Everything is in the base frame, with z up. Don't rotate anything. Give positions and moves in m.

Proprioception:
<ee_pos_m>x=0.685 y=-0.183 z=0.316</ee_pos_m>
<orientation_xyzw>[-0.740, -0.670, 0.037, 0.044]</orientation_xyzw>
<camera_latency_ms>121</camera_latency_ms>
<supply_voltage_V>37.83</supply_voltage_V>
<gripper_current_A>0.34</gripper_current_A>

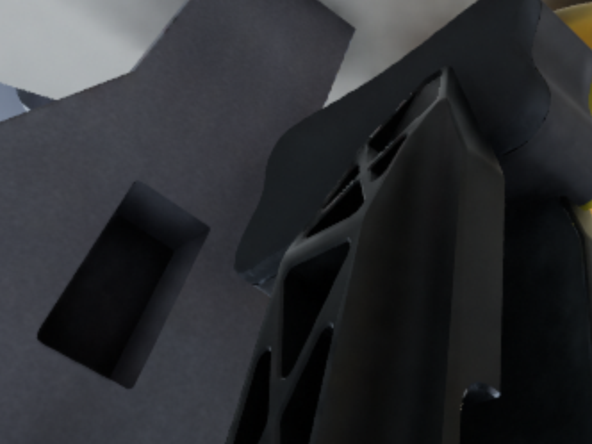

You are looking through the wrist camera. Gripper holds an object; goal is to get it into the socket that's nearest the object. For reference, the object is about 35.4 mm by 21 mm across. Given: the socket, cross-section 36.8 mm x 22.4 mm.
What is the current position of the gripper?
x=0.685 y=-0.183 z=0.316
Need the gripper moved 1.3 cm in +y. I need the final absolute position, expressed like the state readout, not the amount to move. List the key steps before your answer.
Now at x=0.685 y=-0.183 z=0.316
Move by x=0.000 y=0.013 z=0.000
x: 0.685 + 0.000 = 0.685
y: -0.183 + 0.013 = -0.170
z: 0.316 + 0.000 = 0.316
Answer: x=0.685 y=-0.170 z=0.316
